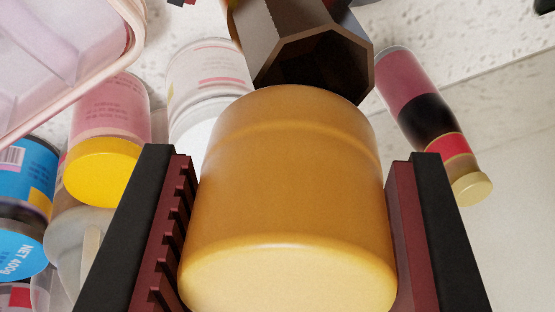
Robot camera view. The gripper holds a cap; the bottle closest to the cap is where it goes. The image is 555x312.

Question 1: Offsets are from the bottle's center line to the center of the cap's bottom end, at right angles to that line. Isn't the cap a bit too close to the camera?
No
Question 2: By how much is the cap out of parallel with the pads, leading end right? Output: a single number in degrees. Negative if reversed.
-0.1
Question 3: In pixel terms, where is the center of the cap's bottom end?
(293, 151)
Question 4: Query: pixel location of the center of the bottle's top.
(316, 85)
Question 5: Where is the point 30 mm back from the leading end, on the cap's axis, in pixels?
(287, 289)
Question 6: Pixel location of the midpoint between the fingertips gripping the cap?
(291, 201)
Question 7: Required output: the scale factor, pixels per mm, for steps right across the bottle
4.6
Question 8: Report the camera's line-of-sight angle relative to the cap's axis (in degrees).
45.6°
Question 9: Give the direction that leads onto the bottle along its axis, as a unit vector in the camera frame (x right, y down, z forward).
[-0.24, -0.76, 0.60]
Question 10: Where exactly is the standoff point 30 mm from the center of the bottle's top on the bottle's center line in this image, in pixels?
(362, 188)
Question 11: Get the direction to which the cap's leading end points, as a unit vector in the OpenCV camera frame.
[0.02, -0.78, 0.62]
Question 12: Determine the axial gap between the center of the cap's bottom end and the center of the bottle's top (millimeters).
15 mm
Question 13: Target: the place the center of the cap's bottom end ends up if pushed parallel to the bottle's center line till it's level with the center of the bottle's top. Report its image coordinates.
(277, 104)
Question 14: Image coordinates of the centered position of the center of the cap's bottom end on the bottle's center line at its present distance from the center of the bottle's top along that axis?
(336, 130)
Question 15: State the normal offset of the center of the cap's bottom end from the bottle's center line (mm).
10 mm
